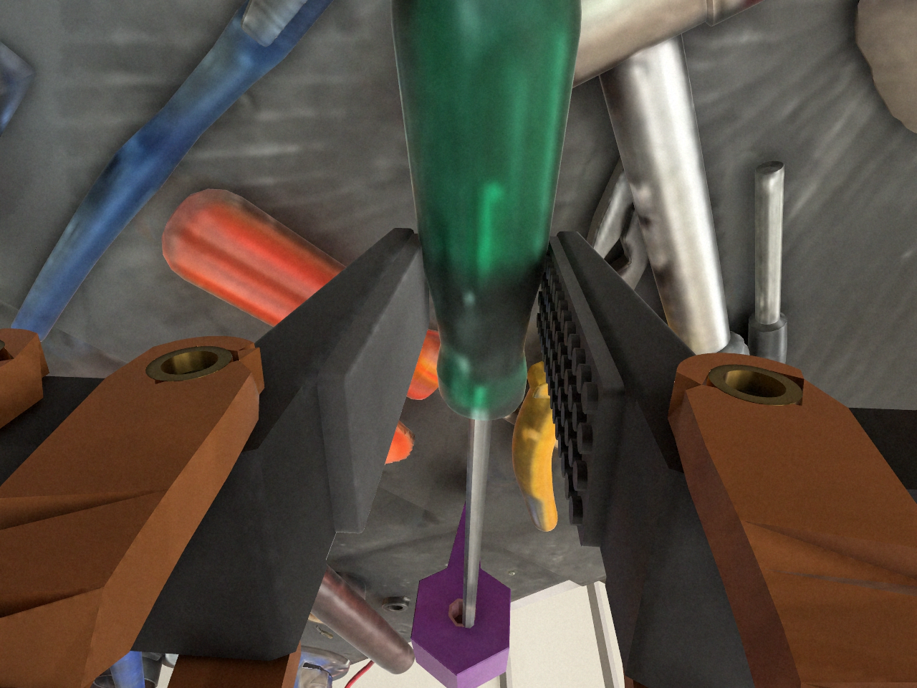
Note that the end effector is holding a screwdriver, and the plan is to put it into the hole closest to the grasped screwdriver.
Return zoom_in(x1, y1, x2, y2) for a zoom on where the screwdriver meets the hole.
zoom_in(420, 570, 520, 670)
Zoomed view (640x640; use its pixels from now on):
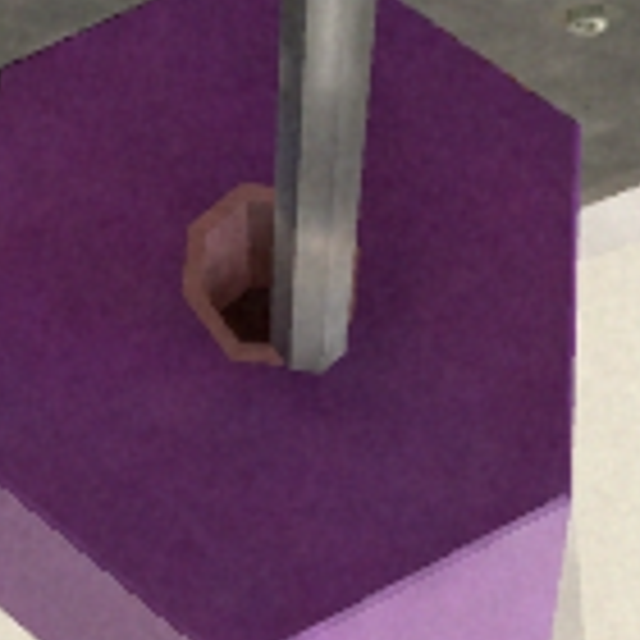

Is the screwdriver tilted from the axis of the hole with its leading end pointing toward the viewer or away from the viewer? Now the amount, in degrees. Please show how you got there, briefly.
If it were straight, the screwdriver would be seen about 19° from end-on
It's seen about 22° from end-on
Its rear end leans 22 - 19 = 3° away from the viewer, so its leading end points toward the viewer
Final answer: toward, 3°

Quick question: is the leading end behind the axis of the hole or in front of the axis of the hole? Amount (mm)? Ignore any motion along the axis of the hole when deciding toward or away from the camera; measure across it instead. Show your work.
Leading end at (309, 337), hole at (270, 272)
Gap along the axis ≈ 2.1 mm
Pushed straight in, it lands at (309, 348)
Its miss has a component of 77.4 px toward the viewer
Scale that way ≈ 16.23 px/mm
Offset = 77.4 / 16.23 = 4.8 mm
Final answer: in front, 4.8 mm

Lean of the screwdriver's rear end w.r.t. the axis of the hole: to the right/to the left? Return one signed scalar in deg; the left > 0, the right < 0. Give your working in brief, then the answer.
Leading end at (309, 337)
30 mm back along its center line: (311, 122)
If it were straight, that would be at (307, 153)
The difference has a component of 5.3 px to the right
At about 16.97 px/mm, that's 5.3 / 16.97 = 0.3 mm
Its rear end leans asin(0.3 / 30) = 1° that way, so its leading end points to the left
Final answer: -1
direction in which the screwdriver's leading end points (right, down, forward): [0.01, 0.77, 0.64]
